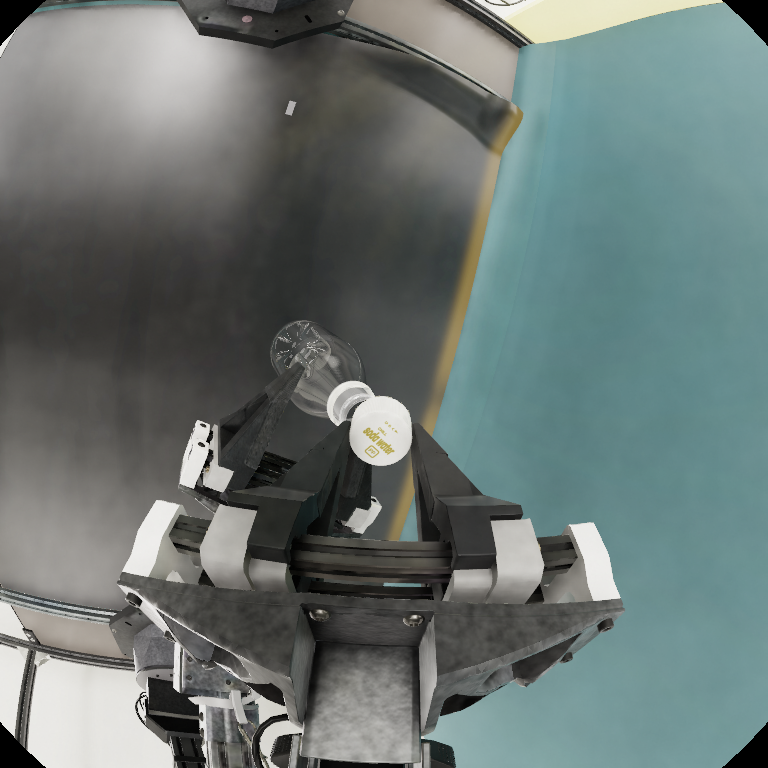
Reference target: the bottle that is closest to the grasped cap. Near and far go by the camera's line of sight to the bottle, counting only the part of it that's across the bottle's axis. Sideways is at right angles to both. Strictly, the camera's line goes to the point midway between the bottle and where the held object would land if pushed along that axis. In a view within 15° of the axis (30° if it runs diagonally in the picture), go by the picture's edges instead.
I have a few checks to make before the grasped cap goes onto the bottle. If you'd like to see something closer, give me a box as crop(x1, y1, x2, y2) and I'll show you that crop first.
crop(320, 340, 440, 460)
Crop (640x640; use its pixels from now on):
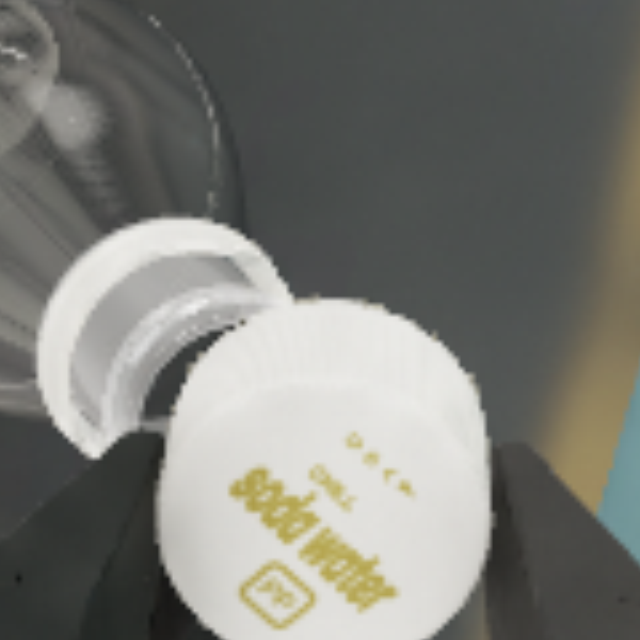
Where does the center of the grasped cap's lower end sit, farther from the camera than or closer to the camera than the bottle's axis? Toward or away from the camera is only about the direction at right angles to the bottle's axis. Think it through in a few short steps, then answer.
Leading end at [328, 444], bottle at [233, 418]
Gap along the axis ≈ 24.8 mm
Pushed straight on, it lands at [233, 352]
Its miss has a component of 47.1 px closer to the camera
Scale that way ≈ 7.88 px/mm
Offset = 47.1 / 7.88 = 6.0 mm
Answer: closer
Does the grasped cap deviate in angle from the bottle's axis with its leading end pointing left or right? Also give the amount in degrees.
20° right
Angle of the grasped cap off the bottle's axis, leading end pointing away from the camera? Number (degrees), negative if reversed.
17
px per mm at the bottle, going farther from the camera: 7.8
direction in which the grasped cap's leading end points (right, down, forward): [0.02, -0.33, 0.94]
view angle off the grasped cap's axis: 26°
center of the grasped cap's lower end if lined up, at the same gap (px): [326, 516]
